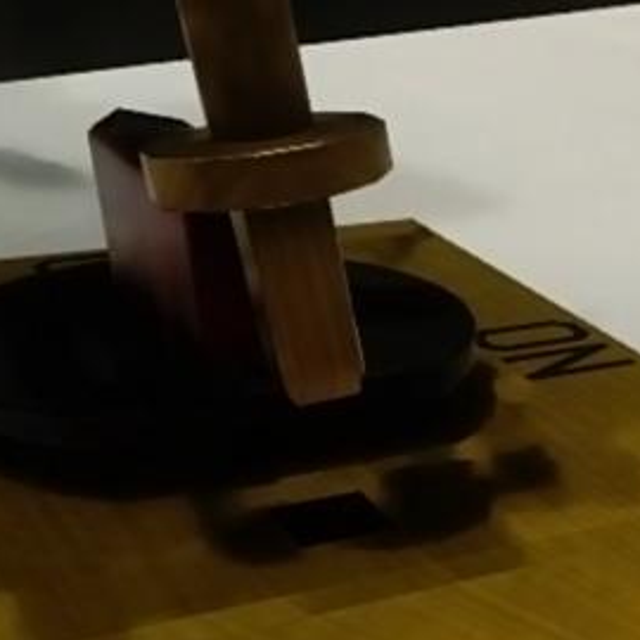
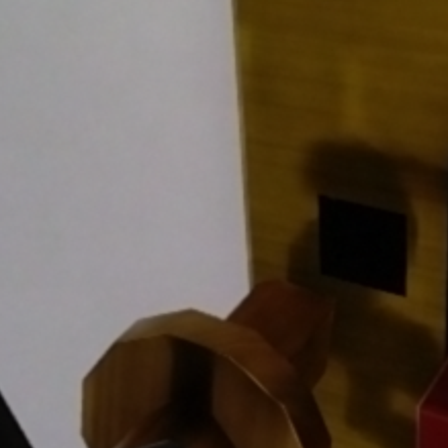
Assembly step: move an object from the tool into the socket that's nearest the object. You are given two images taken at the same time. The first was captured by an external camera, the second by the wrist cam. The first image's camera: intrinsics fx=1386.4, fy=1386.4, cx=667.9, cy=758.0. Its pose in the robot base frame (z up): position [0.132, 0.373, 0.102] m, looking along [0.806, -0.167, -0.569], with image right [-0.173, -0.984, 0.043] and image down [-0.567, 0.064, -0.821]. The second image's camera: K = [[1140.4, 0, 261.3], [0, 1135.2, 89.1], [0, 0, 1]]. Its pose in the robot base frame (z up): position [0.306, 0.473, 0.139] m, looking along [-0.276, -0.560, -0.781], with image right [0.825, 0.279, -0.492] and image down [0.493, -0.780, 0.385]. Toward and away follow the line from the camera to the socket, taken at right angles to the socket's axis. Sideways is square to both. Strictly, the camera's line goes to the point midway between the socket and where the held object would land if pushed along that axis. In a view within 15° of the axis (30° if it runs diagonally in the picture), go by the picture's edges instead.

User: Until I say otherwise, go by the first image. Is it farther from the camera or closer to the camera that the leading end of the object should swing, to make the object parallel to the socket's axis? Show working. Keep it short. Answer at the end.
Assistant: If it were straight, the object would be seen about 70° from end-on
It's seen about 73° from end-on
Its tail end leans 73 - 70 = 3° farther from the camera, so its leading end points closer to the camera
Answer: farther
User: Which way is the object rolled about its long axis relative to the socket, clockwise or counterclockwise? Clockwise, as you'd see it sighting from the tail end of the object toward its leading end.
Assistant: clockwise
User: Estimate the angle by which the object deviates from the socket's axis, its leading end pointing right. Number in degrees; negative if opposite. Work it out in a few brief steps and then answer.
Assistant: Leading end at (321, 392)
30 mm back along its center line: (255, 100)
If it were straight, that would be at (291, 100)
The difference has a component of 36.5 px left
At about 10.33 px/mm, that's 36.5 / 10.33 = 3.5 mm
Its tail end leans asin(3.5 / 30) = 7° that way, so its leading end points right
Answer: +7
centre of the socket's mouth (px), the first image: (331, 518)
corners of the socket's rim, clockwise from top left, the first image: (272, 509), (357, 493), (391, 527), (303, 545)
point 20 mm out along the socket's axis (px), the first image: (314, 351)
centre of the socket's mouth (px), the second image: (362, 245)
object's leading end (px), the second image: (303, 313)
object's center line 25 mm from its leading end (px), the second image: (199, 439)
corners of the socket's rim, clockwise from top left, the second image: (322, 199), (402, 218), (401, 292), (324, 271)
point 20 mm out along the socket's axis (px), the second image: (284, 335)
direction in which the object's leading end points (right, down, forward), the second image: [0.42, -0.31, 0.85]
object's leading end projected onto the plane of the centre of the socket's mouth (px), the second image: (360, 247)
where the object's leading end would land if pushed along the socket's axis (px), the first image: (334, 518)
